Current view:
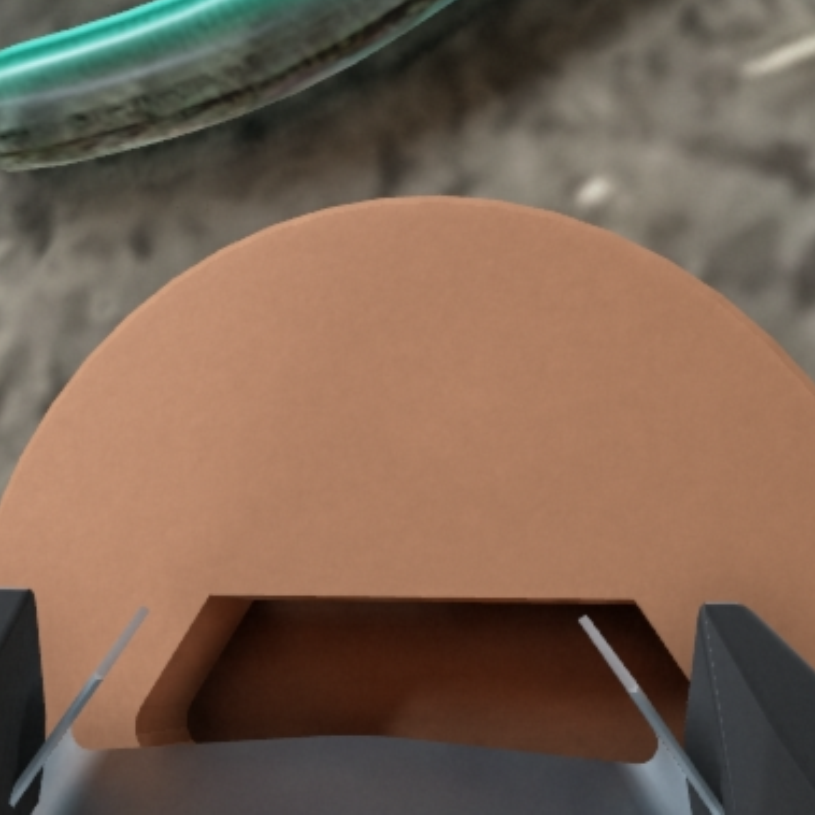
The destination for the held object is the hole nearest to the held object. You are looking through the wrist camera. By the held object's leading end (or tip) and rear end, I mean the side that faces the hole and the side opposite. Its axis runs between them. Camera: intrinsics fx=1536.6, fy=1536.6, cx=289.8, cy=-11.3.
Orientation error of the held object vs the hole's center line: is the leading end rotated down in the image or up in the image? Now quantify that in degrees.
Up, 12°
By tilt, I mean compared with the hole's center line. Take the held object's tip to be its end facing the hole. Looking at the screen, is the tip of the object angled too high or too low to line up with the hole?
Too high
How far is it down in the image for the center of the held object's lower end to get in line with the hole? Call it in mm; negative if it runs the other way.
0
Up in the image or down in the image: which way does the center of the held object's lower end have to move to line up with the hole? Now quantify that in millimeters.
0 mm
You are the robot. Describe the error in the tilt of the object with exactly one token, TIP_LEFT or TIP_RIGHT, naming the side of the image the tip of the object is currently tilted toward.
TIP_LEFT
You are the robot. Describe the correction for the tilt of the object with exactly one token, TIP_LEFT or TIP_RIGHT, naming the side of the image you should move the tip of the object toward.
TIP_RIGHT
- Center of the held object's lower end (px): [362, 688]
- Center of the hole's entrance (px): [416, 681]
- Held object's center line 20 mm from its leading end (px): [363, 763]
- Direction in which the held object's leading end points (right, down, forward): [0.04, 0.20, 0.98]
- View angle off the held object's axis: 13°
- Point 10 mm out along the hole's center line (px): [393, 683]
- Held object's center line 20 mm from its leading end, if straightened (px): [300, 694]
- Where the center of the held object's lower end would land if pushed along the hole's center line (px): [382, 686]
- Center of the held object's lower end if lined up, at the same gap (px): [398, 682]
